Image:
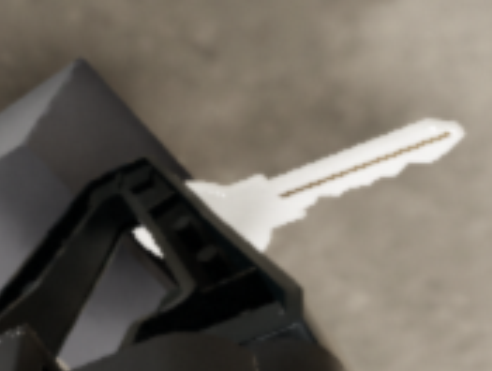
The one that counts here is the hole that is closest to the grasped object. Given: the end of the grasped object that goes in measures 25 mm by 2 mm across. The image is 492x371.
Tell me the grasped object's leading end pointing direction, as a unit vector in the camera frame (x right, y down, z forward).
[-0.69, 0.36, 0.63]
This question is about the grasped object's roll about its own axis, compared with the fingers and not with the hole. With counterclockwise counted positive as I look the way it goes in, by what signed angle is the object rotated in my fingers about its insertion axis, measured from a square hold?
15.2°
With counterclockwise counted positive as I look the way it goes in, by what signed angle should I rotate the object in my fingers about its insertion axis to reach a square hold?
-15.2°
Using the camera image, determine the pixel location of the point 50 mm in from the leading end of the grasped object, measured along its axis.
(388, 154)
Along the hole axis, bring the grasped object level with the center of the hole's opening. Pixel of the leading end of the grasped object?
(130, 254)
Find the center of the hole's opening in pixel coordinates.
(153, 247)
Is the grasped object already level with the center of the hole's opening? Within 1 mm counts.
No
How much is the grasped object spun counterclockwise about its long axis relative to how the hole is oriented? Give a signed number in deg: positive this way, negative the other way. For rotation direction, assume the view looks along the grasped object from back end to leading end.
17.1
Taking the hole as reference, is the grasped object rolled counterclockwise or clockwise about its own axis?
Counterclockwise
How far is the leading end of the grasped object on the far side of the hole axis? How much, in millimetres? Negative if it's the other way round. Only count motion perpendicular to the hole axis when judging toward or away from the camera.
-6.9
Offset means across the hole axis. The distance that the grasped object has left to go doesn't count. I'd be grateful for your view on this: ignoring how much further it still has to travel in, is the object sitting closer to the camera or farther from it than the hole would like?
closer
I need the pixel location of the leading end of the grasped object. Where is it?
(148, 245)
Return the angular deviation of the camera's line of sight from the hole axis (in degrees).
51.5°
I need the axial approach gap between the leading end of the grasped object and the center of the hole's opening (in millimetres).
4.7 mm
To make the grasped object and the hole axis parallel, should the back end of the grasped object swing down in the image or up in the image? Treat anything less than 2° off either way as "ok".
Up
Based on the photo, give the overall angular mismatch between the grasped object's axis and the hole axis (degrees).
3.5°
